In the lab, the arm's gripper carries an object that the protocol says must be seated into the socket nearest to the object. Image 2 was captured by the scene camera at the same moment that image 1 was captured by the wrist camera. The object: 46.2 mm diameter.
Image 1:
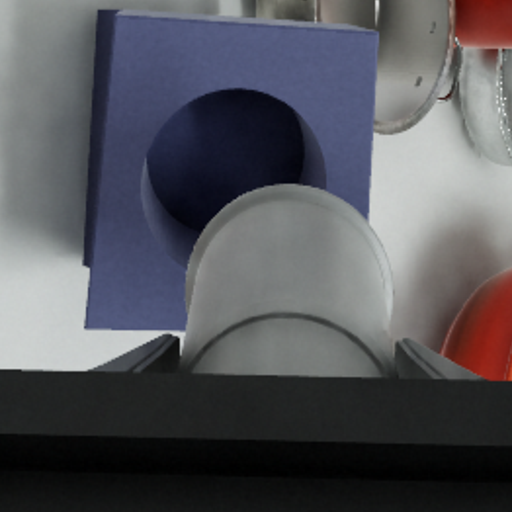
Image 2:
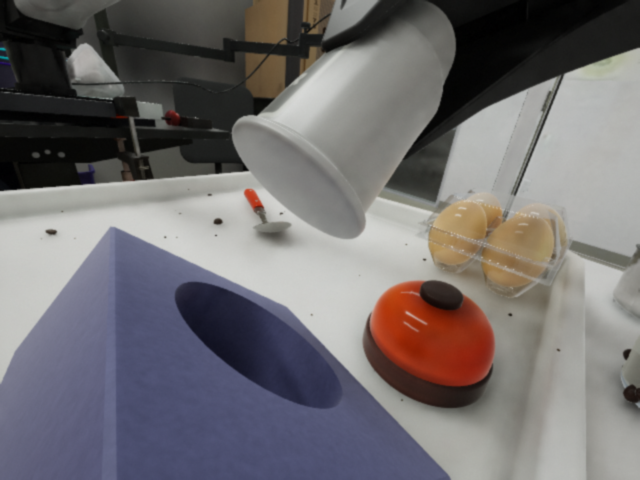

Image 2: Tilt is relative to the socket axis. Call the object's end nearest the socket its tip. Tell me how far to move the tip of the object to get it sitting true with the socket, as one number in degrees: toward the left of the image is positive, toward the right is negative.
-4°
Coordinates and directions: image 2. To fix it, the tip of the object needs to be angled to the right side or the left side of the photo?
It needs to be angled to the right side.
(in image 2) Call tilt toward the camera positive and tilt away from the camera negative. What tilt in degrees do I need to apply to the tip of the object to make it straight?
-9°
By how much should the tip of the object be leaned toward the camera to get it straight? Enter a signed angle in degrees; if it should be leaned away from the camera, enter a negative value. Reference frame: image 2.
-9°
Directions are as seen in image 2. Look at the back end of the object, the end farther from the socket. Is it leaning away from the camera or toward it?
Away
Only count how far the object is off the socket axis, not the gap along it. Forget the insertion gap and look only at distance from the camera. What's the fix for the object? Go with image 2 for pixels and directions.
Move it toward the camera.
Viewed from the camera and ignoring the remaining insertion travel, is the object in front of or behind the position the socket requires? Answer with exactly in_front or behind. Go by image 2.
behind
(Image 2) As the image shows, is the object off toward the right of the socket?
No
